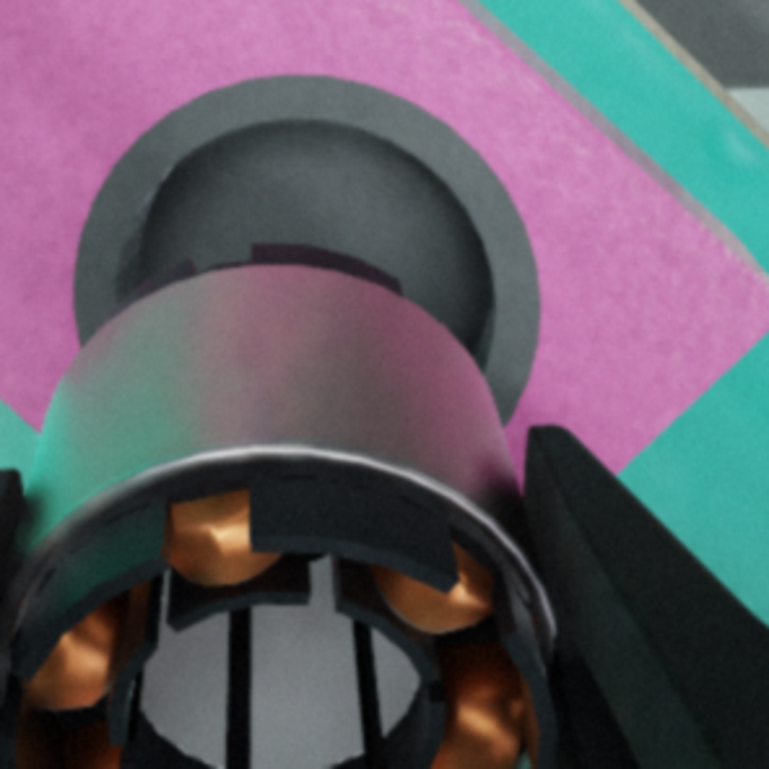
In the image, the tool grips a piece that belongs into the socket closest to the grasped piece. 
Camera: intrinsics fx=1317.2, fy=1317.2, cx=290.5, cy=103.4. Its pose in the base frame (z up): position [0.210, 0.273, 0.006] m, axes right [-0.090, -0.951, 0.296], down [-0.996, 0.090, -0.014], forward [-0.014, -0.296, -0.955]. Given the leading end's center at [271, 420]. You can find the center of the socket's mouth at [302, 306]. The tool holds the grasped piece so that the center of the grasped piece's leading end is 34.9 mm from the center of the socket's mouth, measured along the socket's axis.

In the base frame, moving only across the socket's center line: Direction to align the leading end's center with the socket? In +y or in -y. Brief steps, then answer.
Move right ≈ -0.8 mm, along [-0.40, -0.85, 0.33]
Move away from the camera ≈ -0.3 mm, along [-0.90, 0.31, -0.29]
y: -0.8 × -0.85 + -0.3 × 0.31 = 0.6 mm
Answer: +y
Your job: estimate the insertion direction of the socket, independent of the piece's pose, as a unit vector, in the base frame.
[0.14, -0.42, -0.90]
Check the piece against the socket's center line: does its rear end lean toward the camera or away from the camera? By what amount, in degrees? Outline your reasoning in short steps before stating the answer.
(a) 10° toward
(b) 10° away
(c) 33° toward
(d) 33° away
Leading end at [271, 420]
30 mm back along its center line: [275, 645]
If it were straight, that would be at [221, 572]
The difference has a component of 56.8 px away from the camera
At about 11.41 px/mm, that's 56.8 / 11.41 = 5.0 mm
Its rear end leans asin(5.0 / 30) = 10° that way, so its leading end points toward the camera
Answer: b
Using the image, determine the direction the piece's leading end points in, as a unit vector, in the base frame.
[0.37, -0.28, -0.89]
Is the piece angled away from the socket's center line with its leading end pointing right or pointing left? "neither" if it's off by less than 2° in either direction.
left
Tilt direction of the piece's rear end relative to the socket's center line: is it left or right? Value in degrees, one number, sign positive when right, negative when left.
+11
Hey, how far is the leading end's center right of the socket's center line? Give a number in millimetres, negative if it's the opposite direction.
+0.8
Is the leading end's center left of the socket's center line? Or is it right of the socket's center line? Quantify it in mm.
right, 0.8 mm
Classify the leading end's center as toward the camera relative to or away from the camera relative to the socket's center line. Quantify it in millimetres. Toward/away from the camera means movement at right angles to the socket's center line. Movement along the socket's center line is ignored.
away, 0.3 mm
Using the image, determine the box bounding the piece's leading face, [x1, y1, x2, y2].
[69, 244, 471, 578]
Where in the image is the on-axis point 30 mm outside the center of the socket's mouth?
[270, 397]
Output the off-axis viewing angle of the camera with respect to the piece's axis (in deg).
36°
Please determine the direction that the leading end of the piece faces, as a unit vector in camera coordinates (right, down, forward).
[-0.02, -0.38, 0.93]
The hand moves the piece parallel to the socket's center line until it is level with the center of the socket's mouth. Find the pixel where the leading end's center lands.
[307, 310]
